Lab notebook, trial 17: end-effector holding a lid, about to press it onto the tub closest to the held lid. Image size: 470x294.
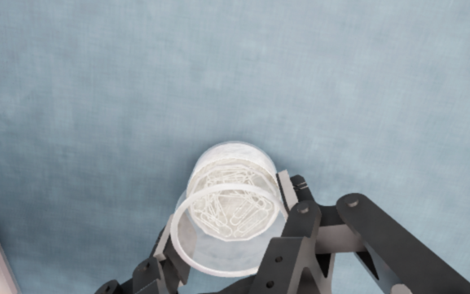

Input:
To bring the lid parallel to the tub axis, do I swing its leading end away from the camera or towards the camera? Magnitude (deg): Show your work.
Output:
If it were straight, the lid would be seen about 35° from end-on
It's seen about 41° from end-on
Its rear end leans 41 - 35 = 6° away from the camera, so its leading end points towards the camera
Final answer: 6° away

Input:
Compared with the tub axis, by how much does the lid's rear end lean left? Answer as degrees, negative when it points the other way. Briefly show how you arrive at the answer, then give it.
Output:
Leading end at (232, 218)
10 mm back along its center line: (232, 232)
If it were straight, that would be at (231, 230)
The difference has a component of 1.5 px right
At about 1.98 px/mm, that's 1.5 / 1.98 = 0.8 mm
Its rear end leans asin(0.8 / 10) = 5° that way, so its leading end points left
Final answer: -5

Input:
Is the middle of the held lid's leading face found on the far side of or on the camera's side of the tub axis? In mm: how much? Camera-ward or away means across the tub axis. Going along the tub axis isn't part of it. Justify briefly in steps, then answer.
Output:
Leading end at (232, 218), tub at (233, 205)
Gap along the axis ≈ 18.4 mm
Pushed straight on, it lands at (233, 200)
Its miss has a component of 4.7 px towards the camera
Scale that way ≈ 1.43 px/mm
Offset = 4.7 / 1.43 = 3.3 mm
Final answer: 3.3 mm to the camera's side

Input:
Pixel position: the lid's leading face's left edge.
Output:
(174, 217)

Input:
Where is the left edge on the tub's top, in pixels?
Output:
(188, 201)

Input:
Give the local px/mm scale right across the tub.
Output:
1.6

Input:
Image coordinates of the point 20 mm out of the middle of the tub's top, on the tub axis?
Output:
(231, 225)

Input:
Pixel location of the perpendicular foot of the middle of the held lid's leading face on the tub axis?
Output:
(231, 223)

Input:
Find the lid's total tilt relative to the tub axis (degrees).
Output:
7
